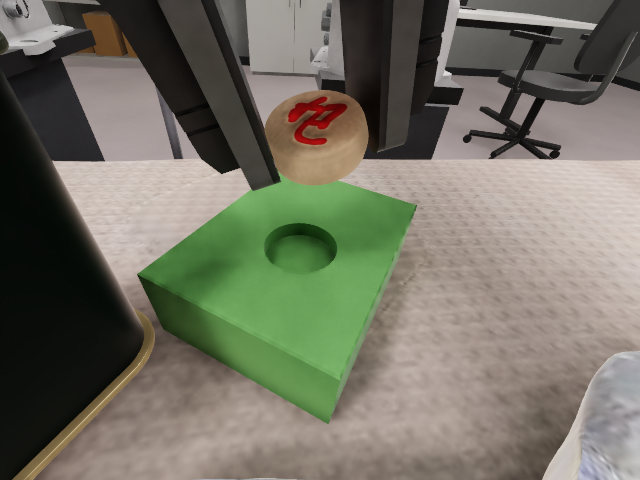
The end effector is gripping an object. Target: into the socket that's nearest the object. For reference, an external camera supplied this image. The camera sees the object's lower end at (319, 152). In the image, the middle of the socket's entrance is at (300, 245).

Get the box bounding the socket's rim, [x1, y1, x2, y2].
[263, 223, 337, 272]
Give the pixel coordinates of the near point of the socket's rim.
(298, 272)
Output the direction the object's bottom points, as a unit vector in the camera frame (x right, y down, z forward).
[0.13, 0.51, 0.85]
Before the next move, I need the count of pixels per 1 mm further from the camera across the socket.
1.9
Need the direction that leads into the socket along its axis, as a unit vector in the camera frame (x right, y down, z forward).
[-0.08, 0.75, 0.66]
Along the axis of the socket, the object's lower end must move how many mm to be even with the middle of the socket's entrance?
37.3 mm
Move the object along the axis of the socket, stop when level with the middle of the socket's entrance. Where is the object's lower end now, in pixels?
(310, 256)
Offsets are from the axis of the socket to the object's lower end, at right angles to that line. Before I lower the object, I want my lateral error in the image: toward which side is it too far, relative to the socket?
The right.
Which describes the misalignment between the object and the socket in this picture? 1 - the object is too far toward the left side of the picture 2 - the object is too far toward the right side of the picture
2
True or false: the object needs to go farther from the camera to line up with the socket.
True
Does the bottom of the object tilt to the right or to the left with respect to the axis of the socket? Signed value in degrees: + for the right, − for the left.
11
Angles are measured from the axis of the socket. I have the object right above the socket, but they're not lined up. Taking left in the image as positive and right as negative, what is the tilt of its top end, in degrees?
11°
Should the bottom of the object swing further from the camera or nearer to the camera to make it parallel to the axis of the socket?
nearer
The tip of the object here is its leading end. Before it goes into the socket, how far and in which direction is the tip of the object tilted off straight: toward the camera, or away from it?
18° away from the camera
